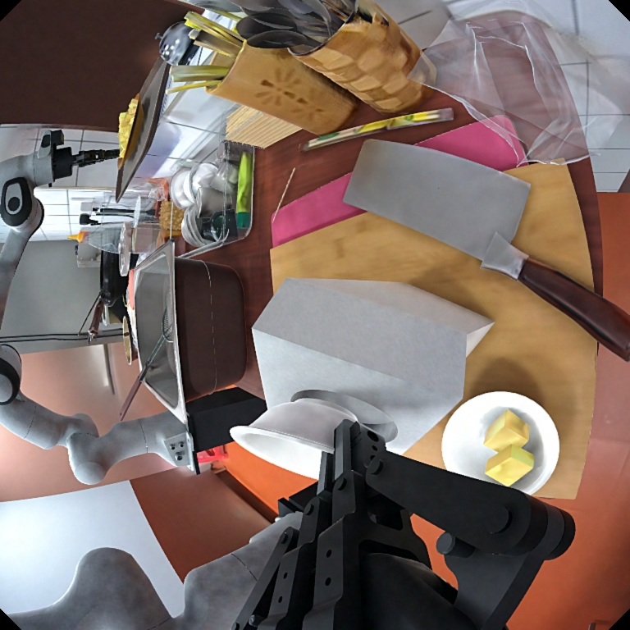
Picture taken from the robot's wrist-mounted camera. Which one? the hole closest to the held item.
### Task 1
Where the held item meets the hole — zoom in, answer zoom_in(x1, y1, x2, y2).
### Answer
zoom_in(140, 280, 400, 540)
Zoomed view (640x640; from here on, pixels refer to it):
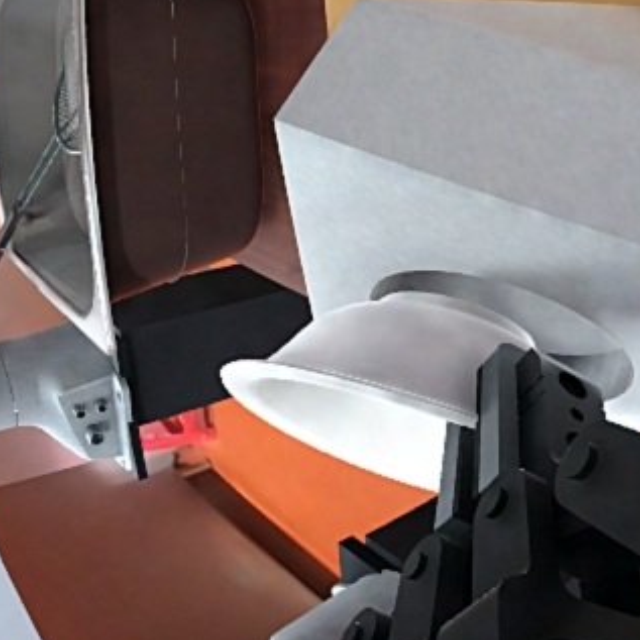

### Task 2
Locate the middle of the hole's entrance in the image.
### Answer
(498, 347)

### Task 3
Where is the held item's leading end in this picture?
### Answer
(455, 330)

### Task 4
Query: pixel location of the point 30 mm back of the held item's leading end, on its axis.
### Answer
(418, 442)

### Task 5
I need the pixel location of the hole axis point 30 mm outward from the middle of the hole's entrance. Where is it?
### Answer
(458, 451)

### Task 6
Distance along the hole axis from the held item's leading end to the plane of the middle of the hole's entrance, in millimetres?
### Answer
3.1 mm

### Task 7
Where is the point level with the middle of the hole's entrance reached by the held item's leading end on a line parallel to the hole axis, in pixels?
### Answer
(459, 320)

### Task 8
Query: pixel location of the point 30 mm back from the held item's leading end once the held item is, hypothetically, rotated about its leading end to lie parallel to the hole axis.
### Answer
(410, 438)

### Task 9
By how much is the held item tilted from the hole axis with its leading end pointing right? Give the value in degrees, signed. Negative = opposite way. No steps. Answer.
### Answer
-4

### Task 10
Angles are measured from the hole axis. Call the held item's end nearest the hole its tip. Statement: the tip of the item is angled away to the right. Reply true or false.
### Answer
false

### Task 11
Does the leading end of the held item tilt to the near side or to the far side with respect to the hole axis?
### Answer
Near side

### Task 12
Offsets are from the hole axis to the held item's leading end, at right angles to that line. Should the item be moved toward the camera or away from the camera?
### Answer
away from the camera

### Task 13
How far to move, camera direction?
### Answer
8.0 mm away from the camera.

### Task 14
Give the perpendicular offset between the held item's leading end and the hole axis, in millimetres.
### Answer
14.1 mm
